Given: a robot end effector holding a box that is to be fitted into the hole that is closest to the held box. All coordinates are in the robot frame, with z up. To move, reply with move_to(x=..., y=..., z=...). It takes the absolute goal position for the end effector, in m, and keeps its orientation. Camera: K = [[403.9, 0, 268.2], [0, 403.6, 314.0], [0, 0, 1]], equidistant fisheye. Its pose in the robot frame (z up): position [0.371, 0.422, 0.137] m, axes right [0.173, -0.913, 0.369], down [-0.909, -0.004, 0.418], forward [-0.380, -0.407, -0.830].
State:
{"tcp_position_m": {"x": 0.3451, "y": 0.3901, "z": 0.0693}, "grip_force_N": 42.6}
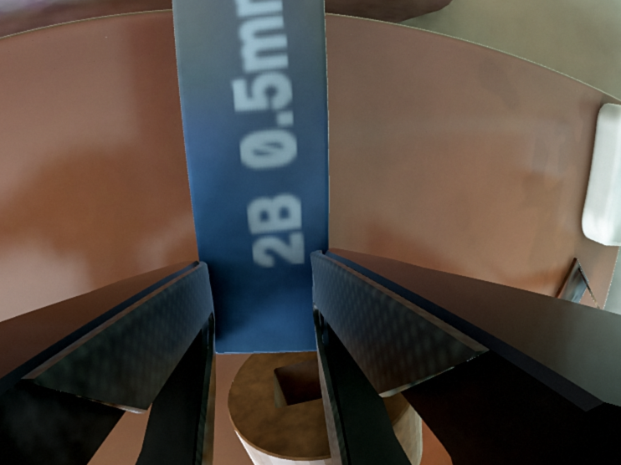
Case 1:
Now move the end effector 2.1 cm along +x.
move_to(x=0.3661, y=0.3901, z=0.0693)
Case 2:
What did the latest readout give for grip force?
42.6 N
